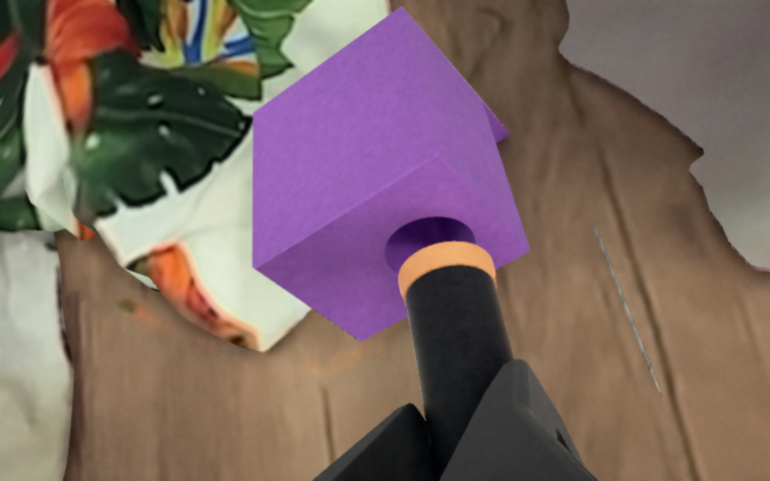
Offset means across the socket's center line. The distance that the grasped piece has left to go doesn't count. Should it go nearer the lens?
No
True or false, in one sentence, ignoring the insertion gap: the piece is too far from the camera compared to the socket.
False, it is not too far from the camera.
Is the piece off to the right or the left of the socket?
It's off to the right.
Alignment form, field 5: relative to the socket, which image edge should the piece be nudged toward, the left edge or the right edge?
Left edge
